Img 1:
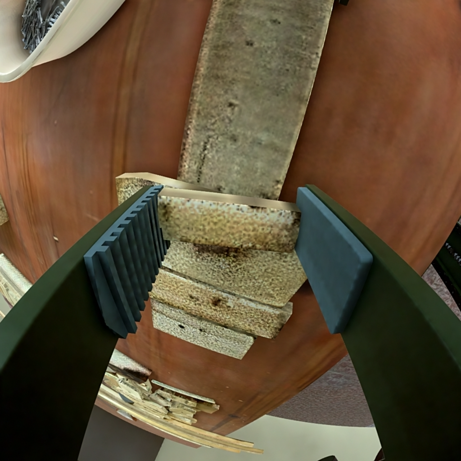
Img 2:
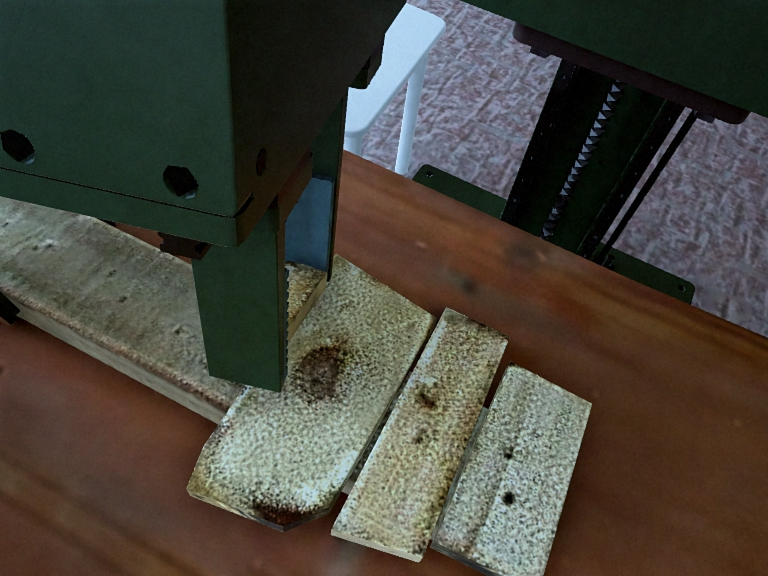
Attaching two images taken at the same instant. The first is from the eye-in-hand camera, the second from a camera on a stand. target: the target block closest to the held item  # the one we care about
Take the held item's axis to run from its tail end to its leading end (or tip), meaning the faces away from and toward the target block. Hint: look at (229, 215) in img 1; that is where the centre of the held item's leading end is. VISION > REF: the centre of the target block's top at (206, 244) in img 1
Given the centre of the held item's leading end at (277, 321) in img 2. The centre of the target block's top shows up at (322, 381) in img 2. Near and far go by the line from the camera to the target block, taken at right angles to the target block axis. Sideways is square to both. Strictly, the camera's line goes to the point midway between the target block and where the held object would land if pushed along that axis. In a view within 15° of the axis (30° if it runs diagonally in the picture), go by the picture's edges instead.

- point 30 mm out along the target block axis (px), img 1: (180, 286)
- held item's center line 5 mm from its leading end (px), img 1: (229, 221)
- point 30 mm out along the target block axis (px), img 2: (323, 340)
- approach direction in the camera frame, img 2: [-0.10, 0.57, 0.82]
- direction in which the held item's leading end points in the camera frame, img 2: [-0.14, 0.75, 0.64]
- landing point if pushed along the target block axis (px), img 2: (278, 336)
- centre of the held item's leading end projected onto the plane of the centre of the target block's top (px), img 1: (235, 204)
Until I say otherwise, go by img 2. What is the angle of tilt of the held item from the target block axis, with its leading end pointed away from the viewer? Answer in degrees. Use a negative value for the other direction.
-14
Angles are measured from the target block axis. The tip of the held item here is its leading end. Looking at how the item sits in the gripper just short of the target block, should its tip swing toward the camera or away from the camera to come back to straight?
Its tip should swing 14° away from the camera.
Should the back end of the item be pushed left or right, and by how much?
Left, 4°
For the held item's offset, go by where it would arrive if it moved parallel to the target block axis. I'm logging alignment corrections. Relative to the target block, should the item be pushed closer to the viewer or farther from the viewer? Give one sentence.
It should be pushed closer to the viewer.
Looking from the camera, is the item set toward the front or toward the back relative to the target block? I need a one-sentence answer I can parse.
It is set toward the back.
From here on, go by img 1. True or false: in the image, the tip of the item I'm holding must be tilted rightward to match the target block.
True
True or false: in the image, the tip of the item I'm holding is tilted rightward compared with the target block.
False
